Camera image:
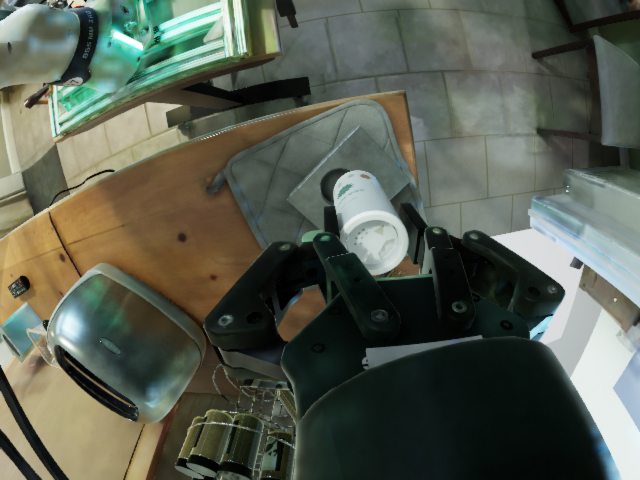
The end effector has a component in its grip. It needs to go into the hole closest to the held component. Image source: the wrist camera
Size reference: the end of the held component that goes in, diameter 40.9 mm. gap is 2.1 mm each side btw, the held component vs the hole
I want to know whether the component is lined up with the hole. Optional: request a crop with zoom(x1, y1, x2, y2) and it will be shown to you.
zoom(290, 110, 450, 270)
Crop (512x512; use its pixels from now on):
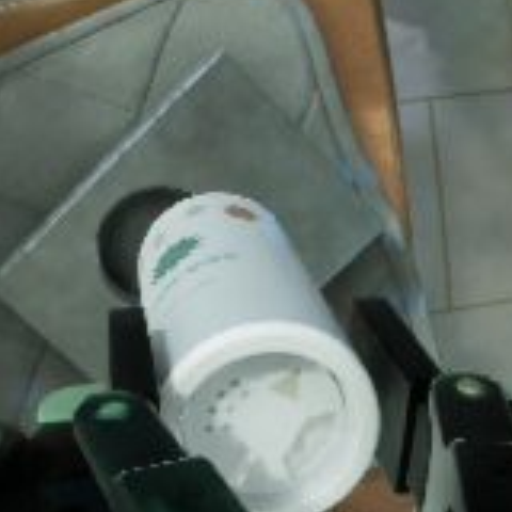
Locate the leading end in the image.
x=215, y=267
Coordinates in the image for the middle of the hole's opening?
x=160, y=250
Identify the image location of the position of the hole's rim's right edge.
x=225, y=252
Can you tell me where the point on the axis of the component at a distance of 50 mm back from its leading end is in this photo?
x=239, y=344
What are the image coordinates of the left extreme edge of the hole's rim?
x=95, y=249
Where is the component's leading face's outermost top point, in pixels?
x=219, y=192
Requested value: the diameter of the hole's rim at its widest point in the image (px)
130 px
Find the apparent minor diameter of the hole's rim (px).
126 px
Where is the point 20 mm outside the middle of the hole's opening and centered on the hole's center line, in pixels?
x=162, y=264
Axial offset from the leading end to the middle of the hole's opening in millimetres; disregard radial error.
Can't tell exactly when looking along the axis: probably 59 to 91 mm. A look from the side would help.
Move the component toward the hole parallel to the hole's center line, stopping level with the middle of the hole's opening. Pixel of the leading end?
x=196, y=215
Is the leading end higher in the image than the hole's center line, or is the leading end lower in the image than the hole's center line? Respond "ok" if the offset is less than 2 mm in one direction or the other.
Higher
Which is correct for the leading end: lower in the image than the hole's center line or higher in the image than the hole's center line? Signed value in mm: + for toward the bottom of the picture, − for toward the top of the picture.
-12.7
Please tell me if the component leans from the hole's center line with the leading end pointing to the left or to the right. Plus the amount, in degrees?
Left, 1°
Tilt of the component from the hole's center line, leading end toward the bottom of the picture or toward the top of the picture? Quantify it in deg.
Up, 5°
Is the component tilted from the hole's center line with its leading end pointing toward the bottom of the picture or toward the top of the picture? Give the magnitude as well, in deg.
Up, 5°
